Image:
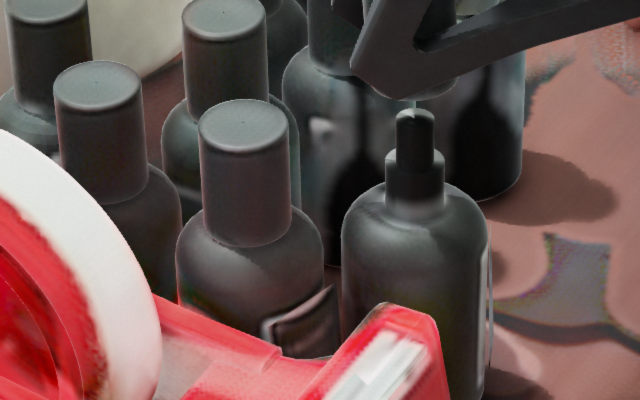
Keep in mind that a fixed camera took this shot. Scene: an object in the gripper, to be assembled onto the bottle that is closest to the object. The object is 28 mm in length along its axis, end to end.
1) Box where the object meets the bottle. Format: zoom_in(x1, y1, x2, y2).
zoom_in(370, 10, 530, 170)
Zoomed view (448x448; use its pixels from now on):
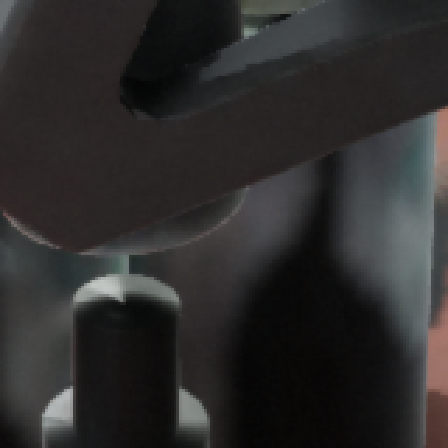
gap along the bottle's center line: 12 mm
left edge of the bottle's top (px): (70, 304)
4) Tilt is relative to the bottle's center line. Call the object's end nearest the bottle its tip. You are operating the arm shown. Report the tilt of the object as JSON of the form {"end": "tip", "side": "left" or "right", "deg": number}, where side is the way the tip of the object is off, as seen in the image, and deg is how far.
{"end": "tip", "side": "right", "deg": 3}
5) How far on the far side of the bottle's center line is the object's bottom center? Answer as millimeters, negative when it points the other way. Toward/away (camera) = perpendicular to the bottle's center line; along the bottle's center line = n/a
0
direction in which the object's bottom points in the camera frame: [0.08, 0.81, 0.58]
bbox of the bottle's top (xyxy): [71, 274, 180, 335]
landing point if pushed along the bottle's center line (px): (122, 306)
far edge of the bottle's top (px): (126, 273)
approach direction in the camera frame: [0.02, 0.81, 0.59]
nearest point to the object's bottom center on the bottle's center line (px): (126, 187)
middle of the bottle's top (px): (126, 304)
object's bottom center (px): (123, 189)
